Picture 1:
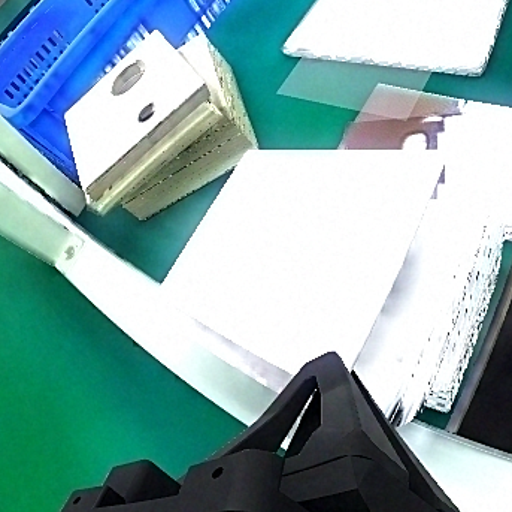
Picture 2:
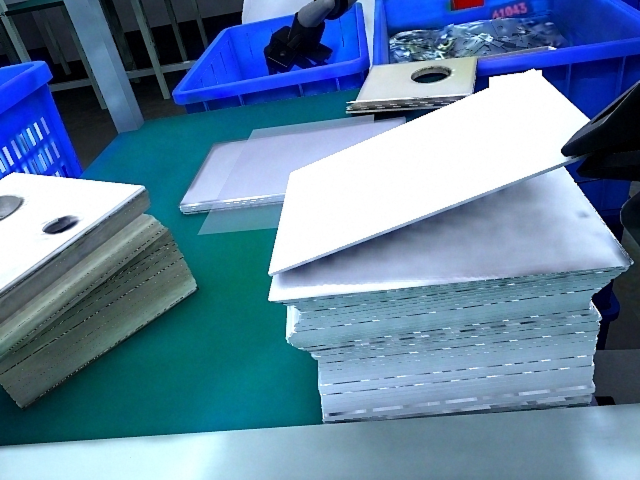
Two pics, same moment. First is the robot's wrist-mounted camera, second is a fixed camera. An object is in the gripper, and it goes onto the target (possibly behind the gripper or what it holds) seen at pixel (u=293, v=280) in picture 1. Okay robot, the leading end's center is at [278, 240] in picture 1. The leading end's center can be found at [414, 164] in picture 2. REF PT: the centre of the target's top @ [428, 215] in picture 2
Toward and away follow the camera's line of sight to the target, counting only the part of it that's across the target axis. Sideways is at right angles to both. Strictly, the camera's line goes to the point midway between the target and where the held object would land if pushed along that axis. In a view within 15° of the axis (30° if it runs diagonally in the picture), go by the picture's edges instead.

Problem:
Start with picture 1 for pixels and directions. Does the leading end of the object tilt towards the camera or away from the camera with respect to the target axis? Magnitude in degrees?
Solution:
15.7° towards
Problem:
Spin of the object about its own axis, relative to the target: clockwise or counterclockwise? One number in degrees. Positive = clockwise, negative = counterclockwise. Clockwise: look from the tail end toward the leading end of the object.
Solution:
-1.4
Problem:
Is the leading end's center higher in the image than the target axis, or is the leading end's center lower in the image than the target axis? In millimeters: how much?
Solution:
11.2 mm higher
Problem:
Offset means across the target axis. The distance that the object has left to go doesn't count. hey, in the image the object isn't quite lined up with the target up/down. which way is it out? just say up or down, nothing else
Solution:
up
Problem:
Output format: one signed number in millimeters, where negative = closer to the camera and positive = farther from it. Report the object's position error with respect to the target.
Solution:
6.7
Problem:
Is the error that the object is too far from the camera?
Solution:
Yes
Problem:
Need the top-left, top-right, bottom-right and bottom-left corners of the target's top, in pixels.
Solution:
[243, 164], [471, 225], [373, 444], [153, 312]
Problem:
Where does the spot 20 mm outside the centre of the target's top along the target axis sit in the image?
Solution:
[275, 266]
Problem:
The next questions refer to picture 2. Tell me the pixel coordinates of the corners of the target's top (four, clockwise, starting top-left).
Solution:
[292, 183], [553, 148], [634, 265], [266, 302]
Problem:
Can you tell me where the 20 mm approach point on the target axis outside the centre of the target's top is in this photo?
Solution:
[425, 181]
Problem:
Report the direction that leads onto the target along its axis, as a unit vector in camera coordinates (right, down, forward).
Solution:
[0.18, 0.82, 0.54]
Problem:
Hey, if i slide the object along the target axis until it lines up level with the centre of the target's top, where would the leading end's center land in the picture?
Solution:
[418, 204]
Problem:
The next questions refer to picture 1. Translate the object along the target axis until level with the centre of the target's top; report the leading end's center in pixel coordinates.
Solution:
[299, 258]
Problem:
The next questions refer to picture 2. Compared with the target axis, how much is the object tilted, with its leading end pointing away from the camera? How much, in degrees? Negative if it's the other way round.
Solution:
-1.0
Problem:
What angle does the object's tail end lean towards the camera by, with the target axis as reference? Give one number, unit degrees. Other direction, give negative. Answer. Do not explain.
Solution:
-1.0
